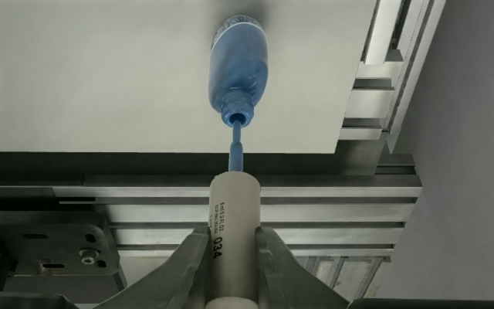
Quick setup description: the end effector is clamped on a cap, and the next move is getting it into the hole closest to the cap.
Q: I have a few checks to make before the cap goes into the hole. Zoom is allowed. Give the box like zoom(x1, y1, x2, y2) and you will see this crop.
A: zoom(190, 90, 290, 190)
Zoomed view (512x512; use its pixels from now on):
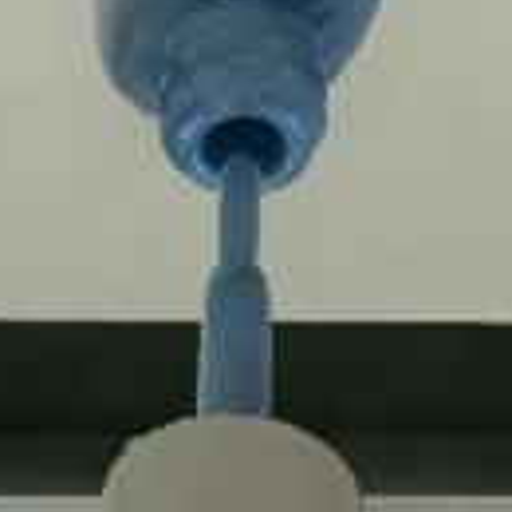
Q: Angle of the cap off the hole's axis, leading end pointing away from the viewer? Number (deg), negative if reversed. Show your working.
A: Leading end at [240, 157]
30 mm back along its center line: [232, 454]
If it were straight, that would be at [239, 475]
The difference has a component of 19.9 px toward the viewer
At about 9.44 px/mm, that's 19.9 / 9.44 = 2.1 mm
Its tail end leans asin(2.1 / 30) = 4° that way, so its leading end points away from the viewer
Answer: 4
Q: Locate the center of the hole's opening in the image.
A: [243, 149]
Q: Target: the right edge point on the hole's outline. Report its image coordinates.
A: [285, 149]
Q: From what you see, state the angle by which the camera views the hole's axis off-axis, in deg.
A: 44 deg
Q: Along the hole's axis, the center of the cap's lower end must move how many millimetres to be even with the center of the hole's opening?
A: 1.0 mm
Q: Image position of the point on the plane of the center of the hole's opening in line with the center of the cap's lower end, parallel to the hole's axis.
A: [240, 147]
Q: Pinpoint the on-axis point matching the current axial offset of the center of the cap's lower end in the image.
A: [243, 158]
